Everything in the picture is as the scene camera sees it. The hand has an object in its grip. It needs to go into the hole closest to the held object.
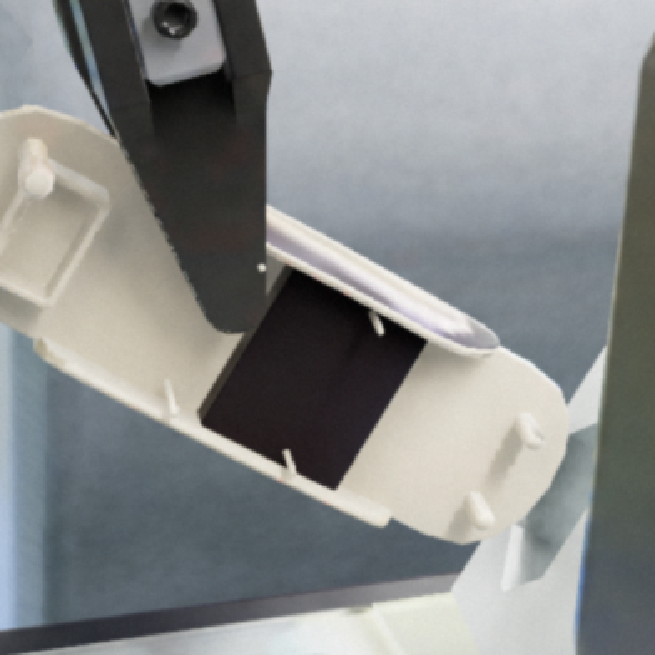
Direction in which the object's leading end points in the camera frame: [0.82, 0.43, 0.38]

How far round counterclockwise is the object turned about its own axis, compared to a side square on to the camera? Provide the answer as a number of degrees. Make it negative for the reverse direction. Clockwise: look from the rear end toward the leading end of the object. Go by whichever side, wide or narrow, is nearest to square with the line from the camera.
-14
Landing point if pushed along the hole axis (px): (562, 492)
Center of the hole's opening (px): (555, 504)
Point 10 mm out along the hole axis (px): (497, 475)

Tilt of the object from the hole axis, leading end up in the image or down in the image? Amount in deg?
0 deg
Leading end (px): (547, 485)
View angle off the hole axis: 67 deg
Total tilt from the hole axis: 0 deg
